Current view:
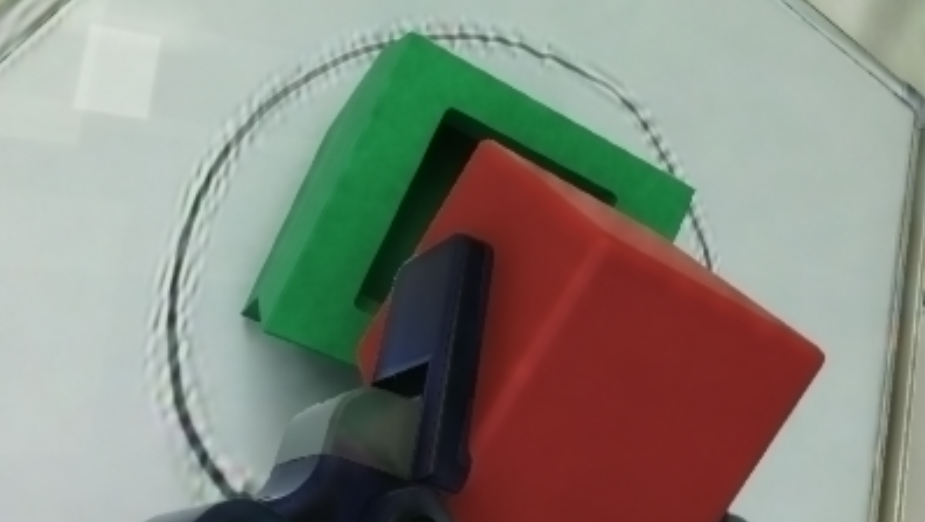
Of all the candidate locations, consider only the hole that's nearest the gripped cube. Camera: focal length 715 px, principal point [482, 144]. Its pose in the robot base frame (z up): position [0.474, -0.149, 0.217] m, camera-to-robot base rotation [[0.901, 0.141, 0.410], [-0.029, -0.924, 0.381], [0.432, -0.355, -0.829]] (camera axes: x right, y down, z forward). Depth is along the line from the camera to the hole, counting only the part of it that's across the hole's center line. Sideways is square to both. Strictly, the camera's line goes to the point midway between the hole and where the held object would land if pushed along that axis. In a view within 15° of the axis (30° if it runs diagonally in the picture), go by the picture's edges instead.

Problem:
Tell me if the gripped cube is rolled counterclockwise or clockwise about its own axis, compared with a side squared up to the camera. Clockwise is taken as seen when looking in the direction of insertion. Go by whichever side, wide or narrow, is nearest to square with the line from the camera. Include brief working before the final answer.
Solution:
Across its leading end, its midline runs from [453, 388] to [577, 187]
Square to the camera, that would run from [420, 367] to [606, 214]
So it's rolled about 23° counterclockwise
So: counterclockwise

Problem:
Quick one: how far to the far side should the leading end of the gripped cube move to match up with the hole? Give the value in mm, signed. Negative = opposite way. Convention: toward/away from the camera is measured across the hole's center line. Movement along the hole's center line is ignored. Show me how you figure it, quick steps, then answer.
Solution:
Leading end at [514, 289], hole at [493, 247]
Gap along the axis ≈ 25.4 mm
Pushed straight in, it lands at [476, 269]
Its miss has a component of 6.4 px to the near side
Scale that way ≈ 3.83 px/mm
Offset = 6.4 / 3.83 = 1.7 mm
So: +1.7

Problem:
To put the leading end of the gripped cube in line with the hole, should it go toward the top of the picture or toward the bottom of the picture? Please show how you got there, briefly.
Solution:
Leading end at [514, 289], hole at [493, 247]
Gap along the axis ≈ 25.4 mm
Pushed straight in, it lands at [476, 269]
Its miss has a component of 26.8 px toward the bottom of the picture
Scale that way ≈ 4.13 px/mm
Offset = 26.8 / 4.13 = 6.5 mm
So: up

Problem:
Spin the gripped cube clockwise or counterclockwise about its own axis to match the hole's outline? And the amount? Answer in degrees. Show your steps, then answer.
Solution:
Across its leading end, its midline runs from [453, 388] to [577, 187]
Matched to the hole, that would run from [455, 389] to [575, 186]
So it's rolled about 1° clockwise
So: counterclockwise, 1 degree

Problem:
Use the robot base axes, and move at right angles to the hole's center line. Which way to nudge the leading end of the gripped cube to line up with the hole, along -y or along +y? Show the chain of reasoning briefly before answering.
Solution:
Move toward the bottom of the picture ≈ -6.5 mm, along [-0.31, -0.87, -0.38]
Move to the far side ≈ 1.7 mm, along [0.95, -0.33, -0.03]
y: -6.5 × -0.87 + 1.7 × -0.33 = 5.1 mm
So: +y

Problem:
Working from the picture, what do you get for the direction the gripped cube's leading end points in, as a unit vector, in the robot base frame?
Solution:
[0.04, 0.61, -0.79]

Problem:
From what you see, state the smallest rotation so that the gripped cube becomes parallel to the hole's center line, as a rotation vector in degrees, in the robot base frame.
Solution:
[-15, -2, -3]

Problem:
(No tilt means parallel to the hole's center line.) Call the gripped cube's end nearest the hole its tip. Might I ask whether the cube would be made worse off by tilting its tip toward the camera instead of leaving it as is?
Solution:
Yes

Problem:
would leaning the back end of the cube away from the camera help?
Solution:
no

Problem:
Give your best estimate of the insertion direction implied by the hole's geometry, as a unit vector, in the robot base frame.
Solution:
[0.10, 0.37, -0.92]

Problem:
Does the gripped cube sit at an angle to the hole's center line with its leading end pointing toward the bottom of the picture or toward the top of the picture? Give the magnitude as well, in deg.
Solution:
up, 14 degrees

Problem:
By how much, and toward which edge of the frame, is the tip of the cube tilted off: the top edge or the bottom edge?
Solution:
14° toward the top edge
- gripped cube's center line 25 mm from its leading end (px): [565, 353]
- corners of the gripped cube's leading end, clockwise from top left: [481, 134], [660, 234], [542, 421], [351, 351]
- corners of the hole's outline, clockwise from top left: [448, 104], [619, 196], [537, 384], [351, 306]
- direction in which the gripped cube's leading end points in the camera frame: [-0.32, -0.27, 0.91]
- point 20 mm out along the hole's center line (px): [524, 260]
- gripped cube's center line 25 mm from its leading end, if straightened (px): [566, 317]
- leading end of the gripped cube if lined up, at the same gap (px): [533, 264]
